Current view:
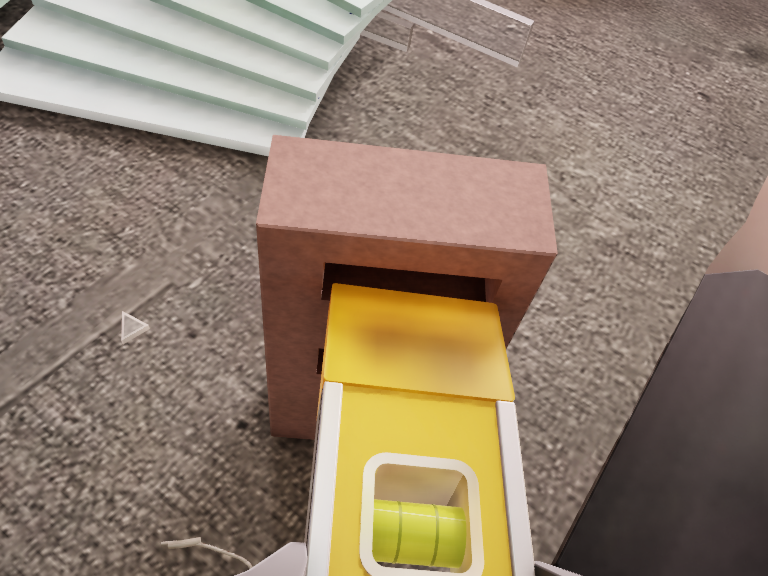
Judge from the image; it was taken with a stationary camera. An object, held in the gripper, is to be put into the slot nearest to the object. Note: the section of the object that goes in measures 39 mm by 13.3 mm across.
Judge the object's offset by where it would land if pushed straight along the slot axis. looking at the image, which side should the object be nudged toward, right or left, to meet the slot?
left

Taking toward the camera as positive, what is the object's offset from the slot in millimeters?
-1.4 mm

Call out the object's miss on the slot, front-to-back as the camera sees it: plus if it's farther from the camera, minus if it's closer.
+1.4 mm

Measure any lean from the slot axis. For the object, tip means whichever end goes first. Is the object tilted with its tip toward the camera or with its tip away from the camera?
It's tilted 8° with its tip away from the camera.

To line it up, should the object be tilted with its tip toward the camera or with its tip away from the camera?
Tilt it 8° with its tip toward the camera.

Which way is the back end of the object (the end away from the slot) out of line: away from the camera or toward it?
Toward it

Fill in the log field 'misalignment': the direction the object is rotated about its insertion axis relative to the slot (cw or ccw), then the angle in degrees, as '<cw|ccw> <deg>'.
cw 3

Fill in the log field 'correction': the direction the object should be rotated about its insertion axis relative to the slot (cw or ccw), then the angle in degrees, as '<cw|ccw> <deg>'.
ccw 3
